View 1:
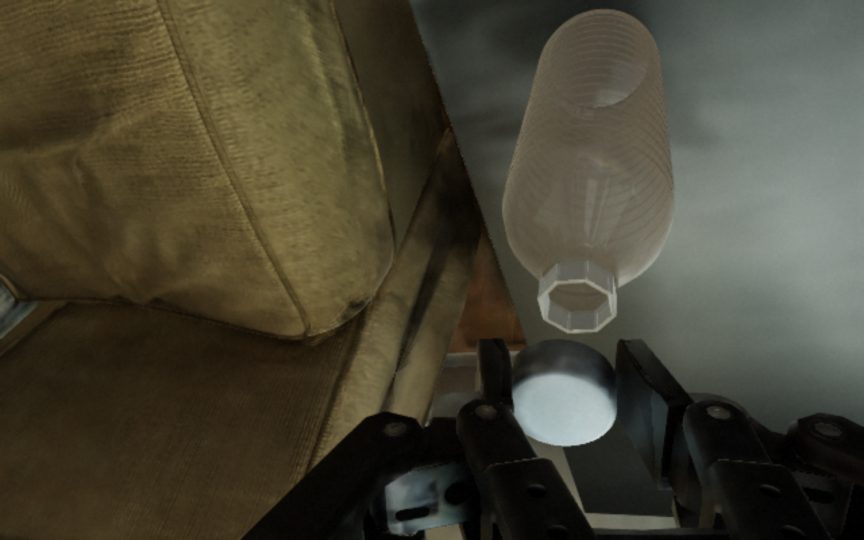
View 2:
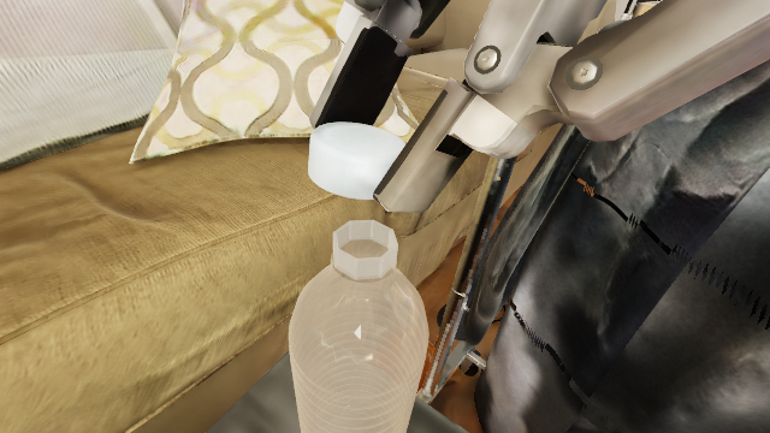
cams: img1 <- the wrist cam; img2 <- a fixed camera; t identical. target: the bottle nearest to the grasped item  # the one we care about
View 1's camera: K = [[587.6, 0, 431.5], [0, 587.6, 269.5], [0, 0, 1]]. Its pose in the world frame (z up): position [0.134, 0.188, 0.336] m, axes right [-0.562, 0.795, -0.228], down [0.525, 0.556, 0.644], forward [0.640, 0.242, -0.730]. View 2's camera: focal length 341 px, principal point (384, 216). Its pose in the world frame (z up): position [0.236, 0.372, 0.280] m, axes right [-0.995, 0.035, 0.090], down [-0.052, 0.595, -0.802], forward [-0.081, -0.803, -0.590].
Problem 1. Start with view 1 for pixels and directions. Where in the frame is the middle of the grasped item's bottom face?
(561, 378)
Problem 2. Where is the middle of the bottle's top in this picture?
(576, 307)
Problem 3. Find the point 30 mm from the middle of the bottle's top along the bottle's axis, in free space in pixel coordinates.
(571, 382)
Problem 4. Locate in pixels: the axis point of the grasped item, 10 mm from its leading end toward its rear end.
(559, 403)
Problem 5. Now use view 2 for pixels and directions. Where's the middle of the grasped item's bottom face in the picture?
(355, 176)
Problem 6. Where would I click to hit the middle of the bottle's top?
(365, 238)
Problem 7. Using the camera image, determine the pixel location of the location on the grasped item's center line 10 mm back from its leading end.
(360, 146)
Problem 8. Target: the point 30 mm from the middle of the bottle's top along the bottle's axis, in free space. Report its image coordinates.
(370, 165)
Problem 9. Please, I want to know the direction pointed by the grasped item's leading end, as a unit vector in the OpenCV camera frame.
[-0.18, 0.83, 0.52]
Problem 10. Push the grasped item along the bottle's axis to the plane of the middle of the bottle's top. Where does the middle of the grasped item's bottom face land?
(352, 238)
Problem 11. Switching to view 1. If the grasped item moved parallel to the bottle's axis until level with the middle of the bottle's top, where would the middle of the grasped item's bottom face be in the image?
(566, 314)
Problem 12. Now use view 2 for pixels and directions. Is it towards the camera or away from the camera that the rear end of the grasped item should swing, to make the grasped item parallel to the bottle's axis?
towards
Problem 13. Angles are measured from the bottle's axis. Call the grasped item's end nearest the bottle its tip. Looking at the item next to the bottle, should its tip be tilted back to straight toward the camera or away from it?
Its tip should be tilted back away from the camera.
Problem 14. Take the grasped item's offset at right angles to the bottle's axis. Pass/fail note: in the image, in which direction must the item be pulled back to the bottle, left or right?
Right
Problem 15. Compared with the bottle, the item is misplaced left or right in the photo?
Left
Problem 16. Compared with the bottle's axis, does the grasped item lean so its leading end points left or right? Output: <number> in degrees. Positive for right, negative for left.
-5
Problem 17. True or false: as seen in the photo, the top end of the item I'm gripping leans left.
False
